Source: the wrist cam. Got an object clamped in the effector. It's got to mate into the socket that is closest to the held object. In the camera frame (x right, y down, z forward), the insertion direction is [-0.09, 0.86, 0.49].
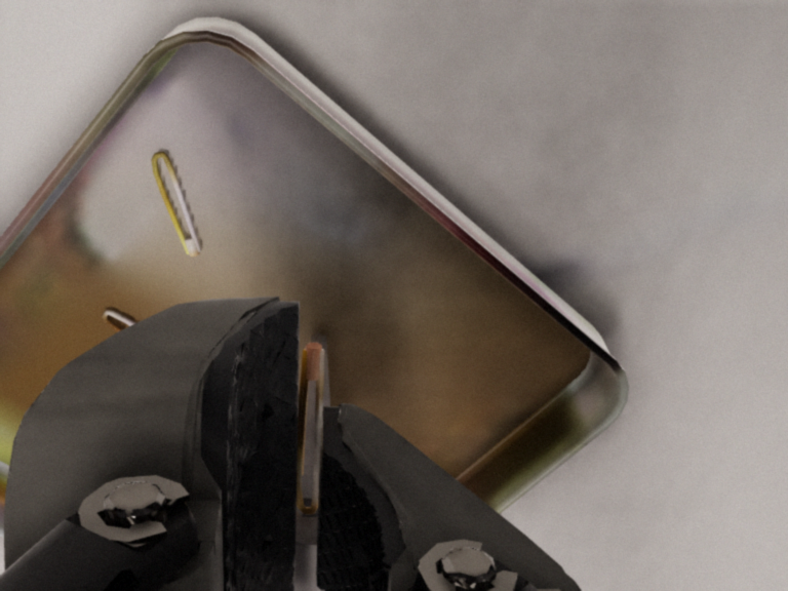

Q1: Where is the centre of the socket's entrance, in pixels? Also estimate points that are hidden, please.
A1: [319, 507]

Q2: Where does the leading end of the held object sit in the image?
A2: [307, 514]

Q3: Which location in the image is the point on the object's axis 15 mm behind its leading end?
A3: [310, 430]

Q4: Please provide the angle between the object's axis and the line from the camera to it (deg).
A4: 54

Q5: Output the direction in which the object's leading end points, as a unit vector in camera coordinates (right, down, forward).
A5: [-0.07, 0.92, 0.37]

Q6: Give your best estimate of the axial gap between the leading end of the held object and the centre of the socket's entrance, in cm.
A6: 0.02

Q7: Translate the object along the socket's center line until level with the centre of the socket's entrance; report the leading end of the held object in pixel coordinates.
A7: [307, 515]

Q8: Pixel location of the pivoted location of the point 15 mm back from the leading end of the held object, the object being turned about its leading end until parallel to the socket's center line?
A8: [311, 438]

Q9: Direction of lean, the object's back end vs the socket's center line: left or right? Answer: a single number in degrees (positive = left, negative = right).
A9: 1

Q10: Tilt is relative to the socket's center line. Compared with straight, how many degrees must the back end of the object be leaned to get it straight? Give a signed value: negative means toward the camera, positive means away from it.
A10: -8°

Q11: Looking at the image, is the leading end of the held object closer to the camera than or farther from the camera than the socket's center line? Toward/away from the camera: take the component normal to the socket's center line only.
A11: Closer

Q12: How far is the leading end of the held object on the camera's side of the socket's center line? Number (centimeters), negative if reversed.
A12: 0.18

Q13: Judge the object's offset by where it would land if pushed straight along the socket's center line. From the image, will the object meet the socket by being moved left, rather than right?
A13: No

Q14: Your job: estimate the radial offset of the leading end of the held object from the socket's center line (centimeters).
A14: 0.25
